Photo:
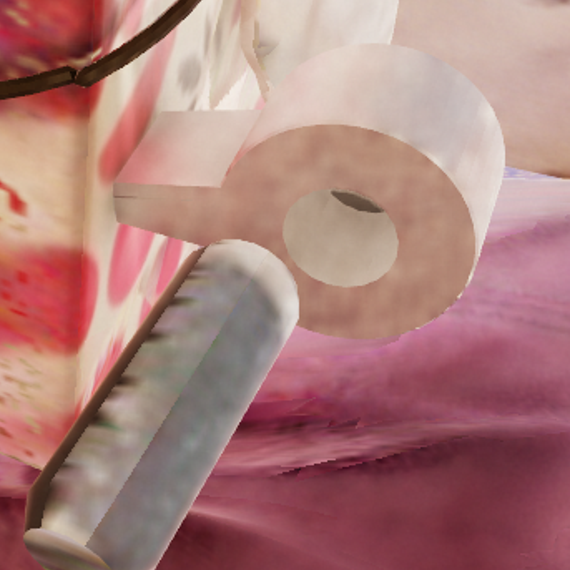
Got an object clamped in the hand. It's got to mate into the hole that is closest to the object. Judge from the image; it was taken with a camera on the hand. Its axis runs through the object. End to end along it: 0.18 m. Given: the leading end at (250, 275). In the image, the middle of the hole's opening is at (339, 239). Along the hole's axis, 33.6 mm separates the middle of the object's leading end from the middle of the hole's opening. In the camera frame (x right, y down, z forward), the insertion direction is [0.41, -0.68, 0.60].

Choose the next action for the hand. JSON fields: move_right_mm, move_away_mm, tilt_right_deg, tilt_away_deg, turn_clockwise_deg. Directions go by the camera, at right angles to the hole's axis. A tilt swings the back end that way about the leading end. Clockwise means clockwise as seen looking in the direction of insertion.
{"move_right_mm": 11.8, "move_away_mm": 11.8, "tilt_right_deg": 4, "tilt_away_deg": -9, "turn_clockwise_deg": 0}
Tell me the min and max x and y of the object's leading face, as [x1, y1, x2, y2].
[201, 234, 300, 314]
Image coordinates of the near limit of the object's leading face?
(264, 241)
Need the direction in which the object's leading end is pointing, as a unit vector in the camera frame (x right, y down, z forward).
[0.49, -0.74, 0.46]
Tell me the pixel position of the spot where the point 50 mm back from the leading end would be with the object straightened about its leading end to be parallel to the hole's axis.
(146, 483)
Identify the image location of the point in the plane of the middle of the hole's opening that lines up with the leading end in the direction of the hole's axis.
(303, 169)
